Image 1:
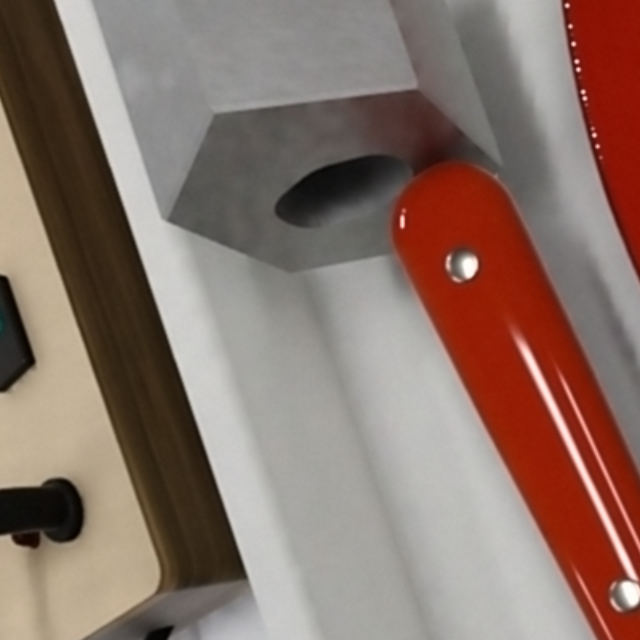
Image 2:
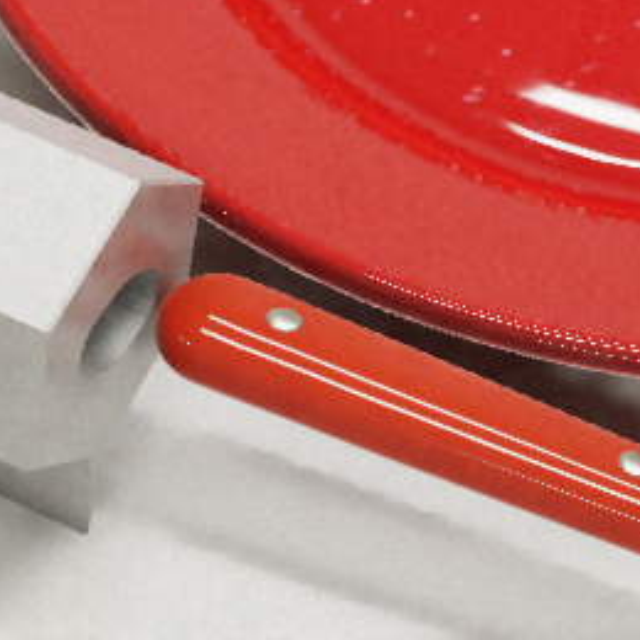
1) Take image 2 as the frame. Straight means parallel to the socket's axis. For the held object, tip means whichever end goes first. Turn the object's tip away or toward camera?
away

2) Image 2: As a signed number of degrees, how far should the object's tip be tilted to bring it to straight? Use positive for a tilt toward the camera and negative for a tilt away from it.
-6°

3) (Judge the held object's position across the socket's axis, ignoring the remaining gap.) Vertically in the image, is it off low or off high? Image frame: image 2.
High

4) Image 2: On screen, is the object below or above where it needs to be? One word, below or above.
above

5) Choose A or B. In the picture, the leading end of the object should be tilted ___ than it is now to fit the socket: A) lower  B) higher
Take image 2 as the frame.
B

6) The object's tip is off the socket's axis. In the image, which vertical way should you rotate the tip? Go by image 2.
Up

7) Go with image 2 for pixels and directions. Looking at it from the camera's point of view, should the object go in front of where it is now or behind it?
front

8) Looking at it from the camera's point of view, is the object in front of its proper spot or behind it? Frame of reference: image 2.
behind

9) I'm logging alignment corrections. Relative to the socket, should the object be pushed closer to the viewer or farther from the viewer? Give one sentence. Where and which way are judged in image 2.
It should be pushed closer to the viewer.
